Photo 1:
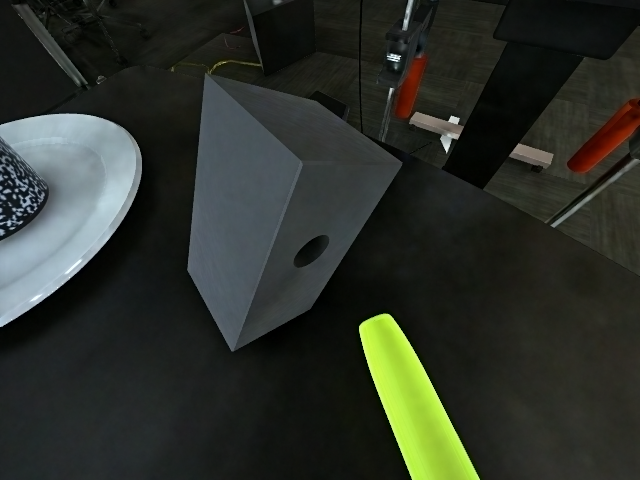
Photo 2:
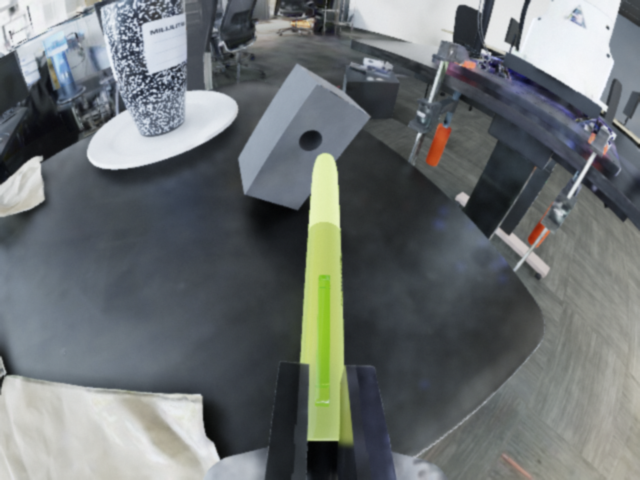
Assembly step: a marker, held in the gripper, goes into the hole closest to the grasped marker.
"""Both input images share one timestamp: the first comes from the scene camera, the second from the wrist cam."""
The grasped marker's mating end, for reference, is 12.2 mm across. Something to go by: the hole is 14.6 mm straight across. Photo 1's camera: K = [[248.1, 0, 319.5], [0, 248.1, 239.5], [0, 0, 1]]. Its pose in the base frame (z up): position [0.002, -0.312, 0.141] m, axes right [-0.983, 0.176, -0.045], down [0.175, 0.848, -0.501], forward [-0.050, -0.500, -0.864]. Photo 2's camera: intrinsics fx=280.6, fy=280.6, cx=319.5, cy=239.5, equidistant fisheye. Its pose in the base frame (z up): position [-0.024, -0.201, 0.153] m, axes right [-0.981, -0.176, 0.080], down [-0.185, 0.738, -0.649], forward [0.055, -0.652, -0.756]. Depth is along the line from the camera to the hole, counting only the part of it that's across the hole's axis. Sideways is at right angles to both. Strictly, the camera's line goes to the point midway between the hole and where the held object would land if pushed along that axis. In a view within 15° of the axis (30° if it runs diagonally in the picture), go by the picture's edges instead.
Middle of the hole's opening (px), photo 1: (311, 251)
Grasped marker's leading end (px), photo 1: (373, 319)
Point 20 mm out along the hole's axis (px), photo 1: (353, 298)
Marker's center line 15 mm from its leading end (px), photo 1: (401, 381)
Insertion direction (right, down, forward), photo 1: [-0.61, -0.67, 0.42]
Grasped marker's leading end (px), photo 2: (325, 159)
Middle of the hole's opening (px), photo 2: (310, 140)
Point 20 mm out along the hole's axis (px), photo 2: (320, 158)
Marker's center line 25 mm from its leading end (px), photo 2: (324, 189)
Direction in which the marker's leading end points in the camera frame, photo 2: [0.02, -0.76, 0.65]
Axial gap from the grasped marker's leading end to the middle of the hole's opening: 28 mm
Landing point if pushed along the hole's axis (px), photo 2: (310, 134)
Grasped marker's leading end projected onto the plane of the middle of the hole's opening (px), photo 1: (309, 246)
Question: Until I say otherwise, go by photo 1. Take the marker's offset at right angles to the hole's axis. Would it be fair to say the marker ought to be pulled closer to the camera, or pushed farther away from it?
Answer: pushed
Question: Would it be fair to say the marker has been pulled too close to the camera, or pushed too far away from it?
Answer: pulled
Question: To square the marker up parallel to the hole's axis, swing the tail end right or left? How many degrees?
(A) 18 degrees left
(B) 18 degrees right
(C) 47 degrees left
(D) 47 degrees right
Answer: B
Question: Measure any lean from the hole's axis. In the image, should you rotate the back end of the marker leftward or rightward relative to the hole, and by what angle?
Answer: Rightward, 18°
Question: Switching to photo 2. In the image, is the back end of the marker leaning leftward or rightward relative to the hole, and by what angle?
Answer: Leftward, 17°
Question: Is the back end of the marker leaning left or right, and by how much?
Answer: Left, 17°
